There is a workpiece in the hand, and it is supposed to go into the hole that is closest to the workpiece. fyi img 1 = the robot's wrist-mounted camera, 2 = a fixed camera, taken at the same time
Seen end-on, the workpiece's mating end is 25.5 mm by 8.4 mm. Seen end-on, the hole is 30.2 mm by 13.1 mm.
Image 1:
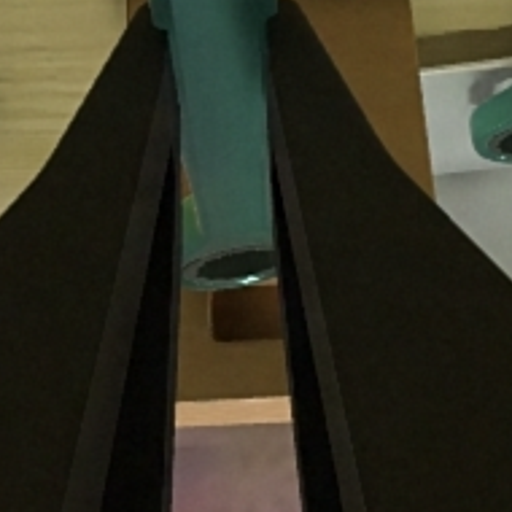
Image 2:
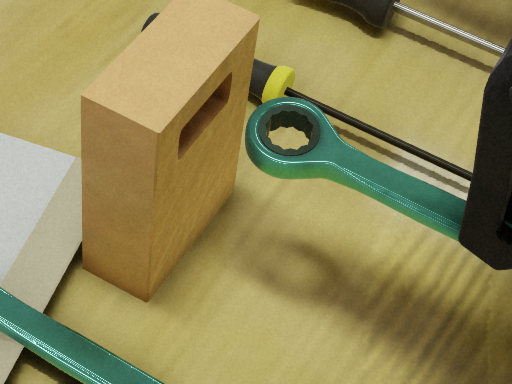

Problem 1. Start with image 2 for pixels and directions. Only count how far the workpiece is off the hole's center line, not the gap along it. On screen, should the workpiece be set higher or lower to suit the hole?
lower
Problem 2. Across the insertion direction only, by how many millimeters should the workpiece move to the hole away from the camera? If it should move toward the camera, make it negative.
-9.4 mm
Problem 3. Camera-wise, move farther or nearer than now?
Nearer
